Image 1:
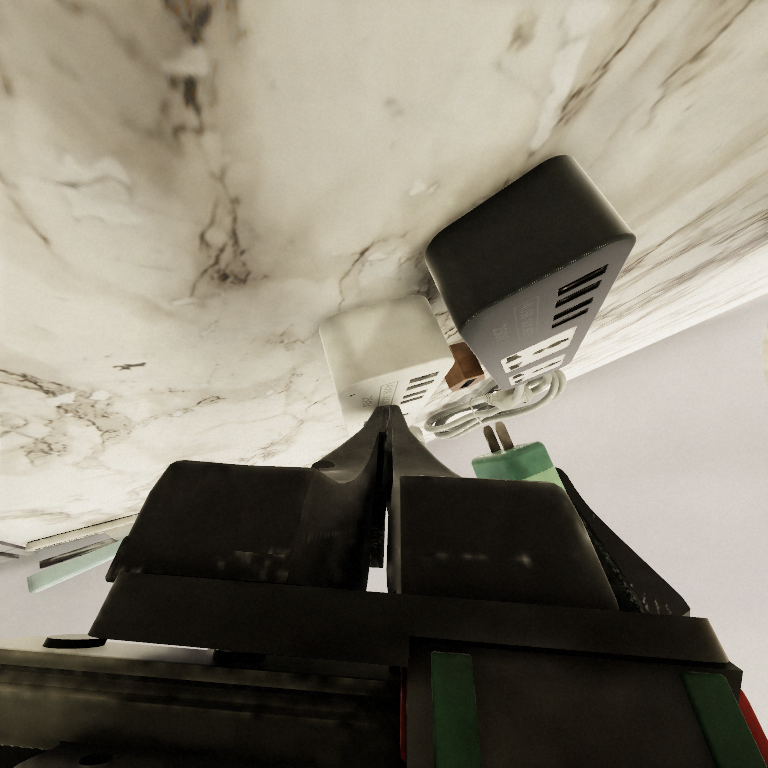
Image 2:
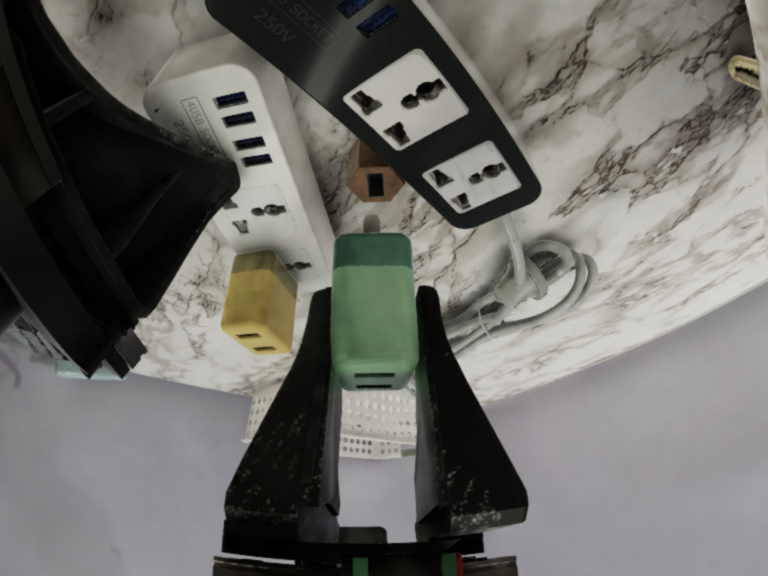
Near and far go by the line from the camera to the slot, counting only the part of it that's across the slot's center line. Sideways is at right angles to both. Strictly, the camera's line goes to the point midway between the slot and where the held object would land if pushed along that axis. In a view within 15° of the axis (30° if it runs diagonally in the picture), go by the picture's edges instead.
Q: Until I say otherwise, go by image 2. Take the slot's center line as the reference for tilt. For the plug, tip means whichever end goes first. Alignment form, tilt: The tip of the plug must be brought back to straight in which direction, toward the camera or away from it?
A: The tip must be brought back 4° away from the camera.
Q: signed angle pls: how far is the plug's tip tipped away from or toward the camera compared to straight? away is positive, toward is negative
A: -4°
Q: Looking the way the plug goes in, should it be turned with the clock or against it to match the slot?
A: Against it
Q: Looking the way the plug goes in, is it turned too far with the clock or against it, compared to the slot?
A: With it
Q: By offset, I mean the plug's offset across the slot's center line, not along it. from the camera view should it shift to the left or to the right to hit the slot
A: to the right
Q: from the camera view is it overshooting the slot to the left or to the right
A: to the left
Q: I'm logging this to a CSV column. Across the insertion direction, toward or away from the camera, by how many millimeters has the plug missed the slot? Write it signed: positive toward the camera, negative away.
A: 8.1
